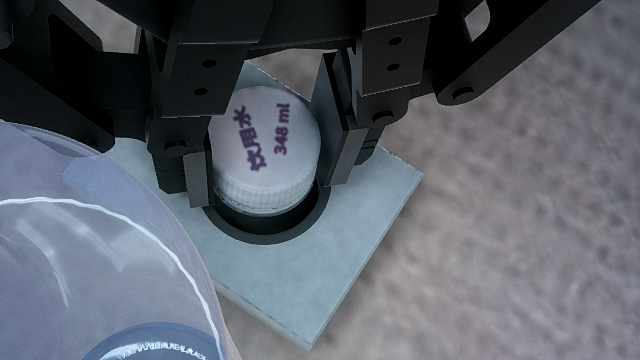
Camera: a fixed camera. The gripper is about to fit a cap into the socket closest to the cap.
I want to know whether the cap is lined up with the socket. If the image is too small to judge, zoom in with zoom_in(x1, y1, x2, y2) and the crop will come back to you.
zoom_in(140, 70, 370, 300)
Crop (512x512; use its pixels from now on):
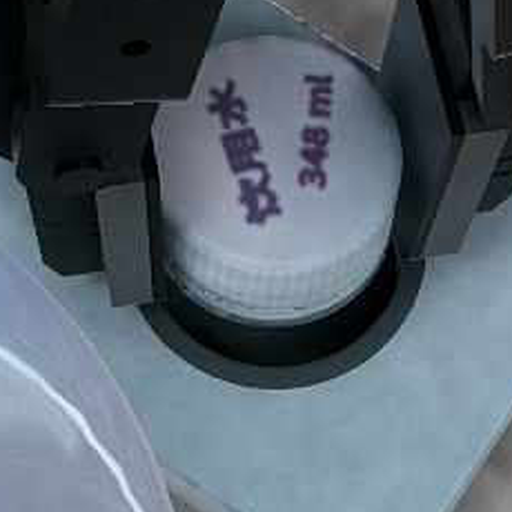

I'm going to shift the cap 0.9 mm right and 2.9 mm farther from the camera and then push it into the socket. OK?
No. That move goes the wrong way. Tilt the cap's tail end 3° left, pivoting on its lower end. Shift the cap 0.9 mm right and 2.9 mm closer to the camera. Then guide it straight in.
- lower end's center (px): (270, 210)
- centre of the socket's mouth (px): (275, 241)
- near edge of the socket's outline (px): (270, 367)
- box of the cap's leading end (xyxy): [145, 97, 391, 327]
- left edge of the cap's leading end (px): (145, 201)
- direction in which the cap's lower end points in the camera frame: [-0.14, 0.34, 0.93]
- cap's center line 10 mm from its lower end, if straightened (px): (271, 182)
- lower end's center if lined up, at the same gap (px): (276, 231)
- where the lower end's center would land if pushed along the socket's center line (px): (269, 220)
